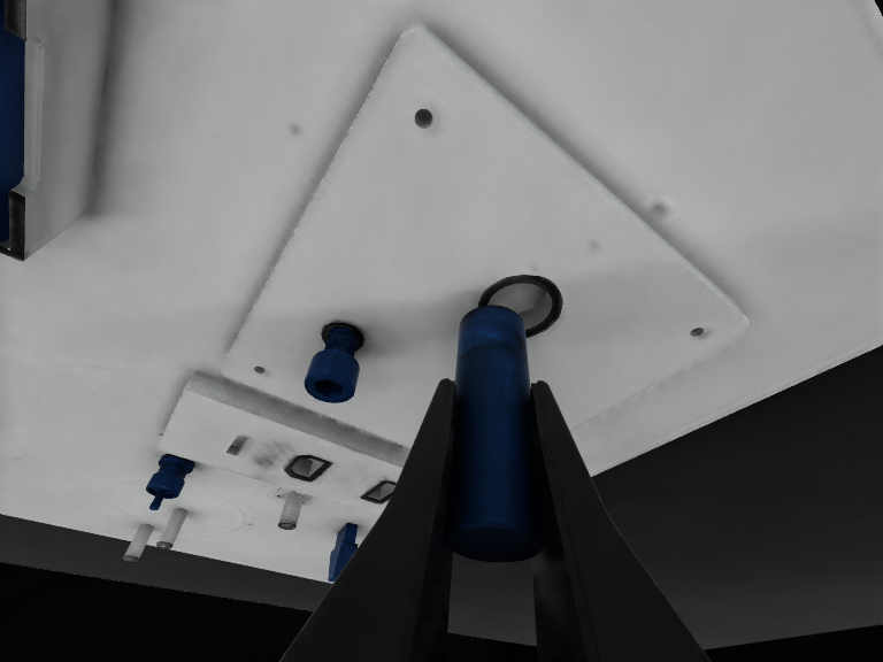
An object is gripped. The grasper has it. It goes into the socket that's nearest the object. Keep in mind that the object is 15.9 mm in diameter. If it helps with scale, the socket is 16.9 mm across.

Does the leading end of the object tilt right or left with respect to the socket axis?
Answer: right

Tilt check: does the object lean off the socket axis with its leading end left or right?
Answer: right

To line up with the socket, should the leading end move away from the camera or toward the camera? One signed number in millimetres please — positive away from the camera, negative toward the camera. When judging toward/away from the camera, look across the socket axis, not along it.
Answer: 2.7

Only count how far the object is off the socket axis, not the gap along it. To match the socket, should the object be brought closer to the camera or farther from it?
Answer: Farther

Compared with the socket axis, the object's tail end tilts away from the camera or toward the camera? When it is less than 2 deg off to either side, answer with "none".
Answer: none

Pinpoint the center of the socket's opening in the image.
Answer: [519, 309]

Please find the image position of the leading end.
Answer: [491, 328]

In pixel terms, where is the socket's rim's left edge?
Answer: [486, 313]

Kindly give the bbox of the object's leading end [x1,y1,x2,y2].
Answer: [459, 303, 524, 351]

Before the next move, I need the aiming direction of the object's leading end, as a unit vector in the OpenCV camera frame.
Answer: [0.08, -0.69, 0.72]

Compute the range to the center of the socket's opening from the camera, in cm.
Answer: 10.9 cm

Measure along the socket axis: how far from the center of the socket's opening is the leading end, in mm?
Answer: 8.7 mm

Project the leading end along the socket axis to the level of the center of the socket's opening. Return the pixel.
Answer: [489, 305]

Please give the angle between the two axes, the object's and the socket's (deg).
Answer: 3
